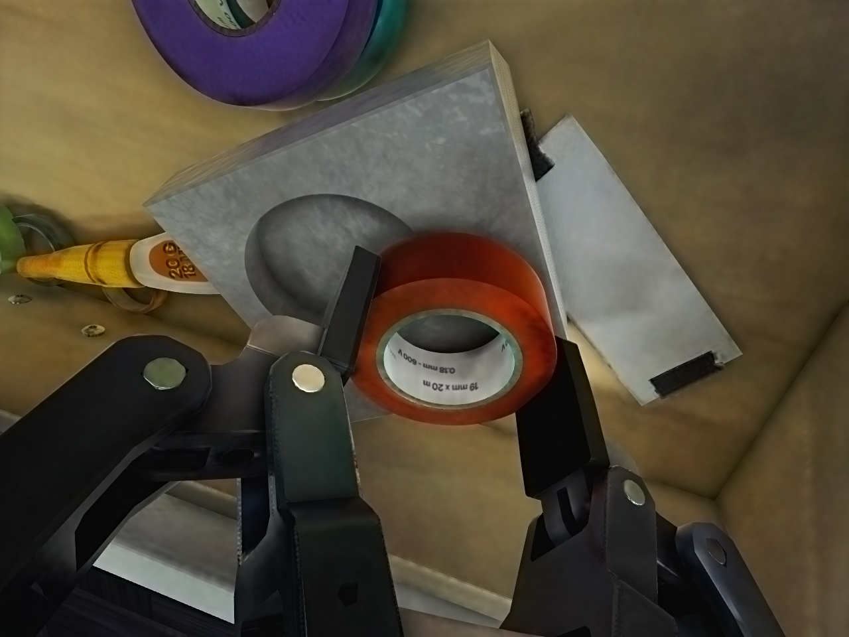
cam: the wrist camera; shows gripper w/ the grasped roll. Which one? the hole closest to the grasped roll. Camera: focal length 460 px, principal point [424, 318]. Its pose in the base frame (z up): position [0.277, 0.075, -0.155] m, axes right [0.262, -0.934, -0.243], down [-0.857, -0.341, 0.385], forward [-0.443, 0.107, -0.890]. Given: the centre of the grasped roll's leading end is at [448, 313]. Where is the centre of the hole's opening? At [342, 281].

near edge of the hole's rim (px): [348, 195]
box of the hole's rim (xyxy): [244, 193, 438, 347]
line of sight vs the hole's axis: 41 deg
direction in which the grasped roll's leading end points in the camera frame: [0.05, -0.67, 0.74]
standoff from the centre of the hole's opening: 5 mm
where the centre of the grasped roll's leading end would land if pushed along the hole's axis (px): [448, 301]

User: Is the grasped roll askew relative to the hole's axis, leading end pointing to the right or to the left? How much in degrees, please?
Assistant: left, 1 deg

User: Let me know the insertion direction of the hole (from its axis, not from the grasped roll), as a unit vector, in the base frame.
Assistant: [0.28, 0.25, -0.93]

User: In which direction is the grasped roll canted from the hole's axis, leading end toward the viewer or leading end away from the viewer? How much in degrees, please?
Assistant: 0 deg

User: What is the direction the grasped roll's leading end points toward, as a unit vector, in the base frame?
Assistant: [0.27, 0.26, -0.93]

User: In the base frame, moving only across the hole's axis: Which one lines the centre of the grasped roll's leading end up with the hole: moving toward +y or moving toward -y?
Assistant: +y

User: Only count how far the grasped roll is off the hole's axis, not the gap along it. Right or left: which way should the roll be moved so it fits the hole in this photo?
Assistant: left

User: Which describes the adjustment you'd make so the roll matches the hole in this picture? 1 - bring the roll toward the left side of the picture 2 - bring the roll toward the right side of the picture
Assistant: 1
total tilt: 1 deg
